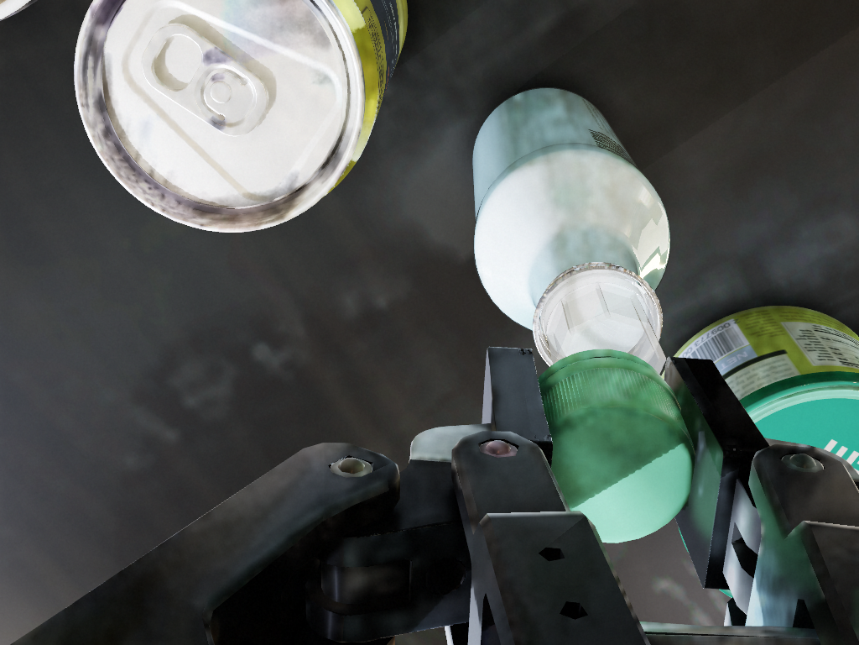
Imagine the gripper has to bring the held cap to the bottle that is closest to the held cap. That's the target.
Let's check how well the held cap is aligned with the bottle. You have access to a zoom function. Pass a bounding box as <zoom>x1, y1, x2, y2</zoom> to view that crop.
<zoom>450, 260, 700, 510</zoom>
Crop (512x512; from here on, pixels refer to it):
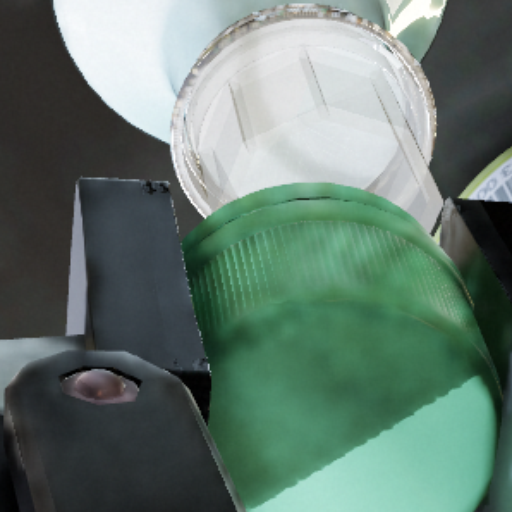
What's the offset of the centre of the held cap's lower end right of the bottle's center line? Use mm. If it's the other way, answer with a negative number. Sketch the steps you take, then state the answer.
Leading end at (302, 319), bottle at (327, 210)
Gap along the axis ≈ 22.1 mm
Pushed straight on, it lands at (271, 202)
Its miss has a component of 51.3 px left
Scale that way ≈ 11.09 px/mm
Offset = 51.3 / 11.09 = 4.6 mm
Final answer: -4.6
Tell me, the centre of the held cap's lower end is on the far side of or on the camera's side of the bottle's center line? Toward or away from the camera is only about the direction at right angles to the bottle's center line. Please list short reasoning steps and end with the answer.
Leading end at (302, 319), bottle at (327, 210)
Gap along the axis ≈ 22.1 mm
Pushed straight on, it lands at (271, 202)
Its miss has a component of 23.1 px towards the camera
Scale that way ≈ 9.88 px/mm
Offset = 23.1 / 9.88 = 2.3 mm
Final answer: camera's side
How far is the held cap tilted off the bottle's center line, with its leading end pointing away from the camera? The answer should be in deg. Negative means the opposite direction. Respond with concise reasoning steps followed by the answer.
If it were straight, the held cap would be seen about 29° from end-on
It's seen about 30° from end-on
Its tail end leans 30 - 29 = 1° away from the camera, so its leading end points towards the camera
Final answer: -1
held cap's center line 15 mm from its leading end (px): (329, 416)
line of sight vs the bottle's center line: 27 deg
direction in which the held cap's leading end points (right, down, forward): [0.02, -0.40, 0.92]
